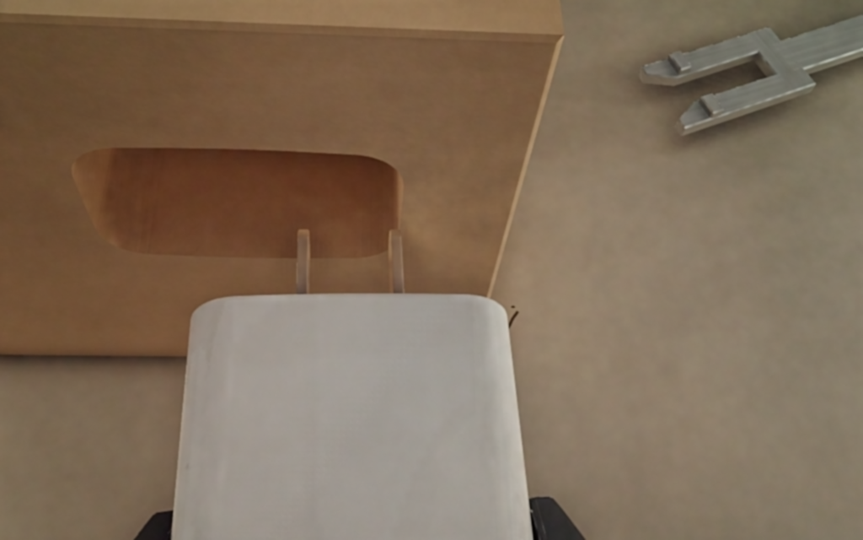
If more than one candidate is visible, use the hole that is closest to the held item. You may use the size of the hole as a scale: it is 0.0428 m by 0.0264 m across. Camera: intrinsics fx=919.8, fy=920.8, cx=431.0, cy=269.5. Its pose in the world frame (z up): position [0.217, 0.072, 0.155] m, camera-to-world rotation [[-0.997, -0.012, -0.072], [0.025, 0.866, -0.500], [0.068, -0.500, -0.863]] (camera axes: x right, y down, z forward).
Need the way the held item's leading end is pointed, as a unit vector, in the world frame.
[0.03, -1.00, -0.03]
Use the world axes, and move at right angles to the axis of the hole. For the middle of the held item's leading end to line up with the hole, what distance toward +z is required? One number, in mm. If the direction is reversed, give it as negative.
+4
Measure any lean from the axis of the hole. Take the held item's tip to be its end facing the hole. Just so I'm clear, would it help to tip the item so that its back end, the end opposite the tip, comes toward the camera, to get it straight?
No
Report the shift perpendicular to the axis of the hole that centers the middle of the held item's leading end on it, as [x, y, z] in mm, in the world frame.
[14.2, 0.0, 4.4]
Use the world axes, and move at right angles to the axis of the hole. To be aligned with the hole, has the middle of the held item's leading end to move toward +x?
yes
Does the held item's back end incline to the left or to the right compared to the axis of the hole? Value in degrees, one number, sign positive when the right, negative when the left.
+1.6
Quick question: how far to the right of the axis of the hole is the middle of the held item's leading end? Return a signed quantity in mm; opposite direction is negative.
+15
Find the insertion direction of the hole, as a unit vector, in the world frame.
[0.00, -1.00, 0.00]
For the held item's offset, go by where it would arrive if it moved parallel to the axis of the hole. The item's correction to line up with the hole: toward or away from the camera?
Toward
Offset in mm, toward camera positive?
-3 mm
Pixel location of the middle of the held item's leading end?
(349, 235)
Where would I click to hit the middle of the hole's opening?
(245, 208)
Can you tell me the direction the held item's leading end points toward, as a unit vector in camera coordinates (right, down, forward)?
[-0.06, -0.85, 0.52]
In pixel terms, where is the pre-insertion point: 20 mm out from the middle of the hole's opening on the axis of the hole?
(233, 340)
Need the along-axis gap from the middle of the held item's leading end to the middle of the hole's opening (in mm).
1 mm
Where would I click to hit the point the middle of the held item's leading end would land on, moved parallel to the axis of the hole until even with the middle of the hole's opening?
(349, 227)
